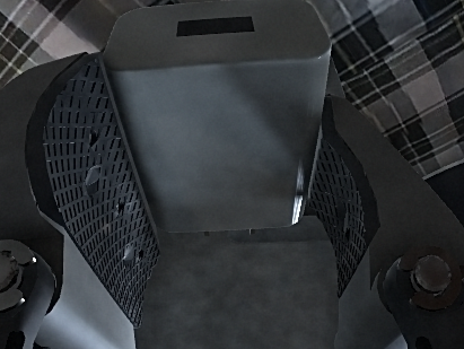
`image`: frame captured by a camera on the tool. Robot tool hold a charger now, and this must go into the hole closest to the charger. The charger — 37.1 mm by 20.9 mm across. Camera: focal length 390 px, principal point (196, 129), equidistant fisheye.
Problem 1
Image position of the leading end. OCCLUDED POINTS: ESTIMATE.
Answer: (229, 228)
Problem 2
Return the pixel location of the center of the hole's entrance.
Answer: (284, 211)
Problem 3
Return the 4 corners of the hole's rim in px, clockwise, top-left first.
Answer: (225, 185), (338, 182), (349, 239), (222, 242)
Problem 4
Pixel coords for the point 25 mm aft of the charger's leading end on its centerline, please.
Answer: (226, 173)
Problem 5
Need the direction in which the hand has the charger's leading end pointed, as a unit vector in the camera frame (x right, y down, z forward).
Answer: [0.10, 0.71, 0.69]
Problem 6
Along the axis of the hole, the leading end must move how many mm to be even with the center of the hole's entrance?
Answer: 8.2 mm
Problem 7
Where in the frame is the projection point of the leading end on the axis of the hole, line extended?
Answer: (286, 195)
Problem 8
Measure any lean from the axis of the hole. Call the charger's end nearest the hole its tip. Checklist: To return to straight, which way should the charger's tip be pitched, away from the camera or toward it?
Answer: The tip should be pitched 2° toward the camera.
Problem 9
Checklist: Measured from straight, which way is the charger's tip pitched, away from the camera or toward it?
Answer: The tip is pitched 2° away from the camera.
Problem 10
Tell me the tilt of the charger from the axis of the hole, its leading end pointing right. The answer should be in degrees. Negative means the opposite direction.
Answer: -1
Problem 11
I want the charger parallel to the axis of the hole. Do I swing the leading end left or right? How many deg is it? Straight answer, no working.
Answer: Right, 1 degree
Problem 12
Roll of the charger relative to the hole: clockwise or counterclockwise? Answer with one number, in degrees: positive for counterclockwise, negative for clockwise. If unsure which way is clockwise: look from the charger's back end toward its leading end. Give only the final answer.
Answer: 4
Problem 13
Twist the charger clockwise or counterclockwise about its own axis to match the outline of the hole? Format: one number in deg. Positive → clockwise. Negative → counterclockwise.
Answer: 4
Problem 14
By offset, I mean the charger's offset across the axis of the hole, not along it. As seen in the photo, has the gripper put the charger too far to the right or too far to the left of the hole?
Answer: It has put it too far to the left.
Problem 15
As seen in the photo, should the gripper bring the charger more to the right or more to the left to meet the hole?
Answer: It should bring it more to the right.
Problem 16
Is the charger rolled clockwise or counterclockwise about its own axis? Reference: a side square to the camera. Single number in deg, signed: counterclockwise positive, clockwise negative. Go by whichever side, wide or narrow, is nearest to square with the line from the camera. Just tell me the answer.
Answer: -1
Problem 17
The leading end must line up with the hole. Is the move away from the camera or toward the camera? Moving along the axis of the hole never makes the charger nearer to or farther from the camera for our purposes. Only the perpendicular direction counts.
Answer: Away
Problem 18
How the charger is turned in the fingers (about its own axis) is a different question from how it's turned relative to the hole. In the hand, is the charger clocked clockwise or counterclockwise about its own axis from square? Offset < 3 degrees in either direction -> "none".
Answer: none
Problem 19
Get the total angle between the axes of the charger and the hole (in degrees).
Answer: 2 degrees
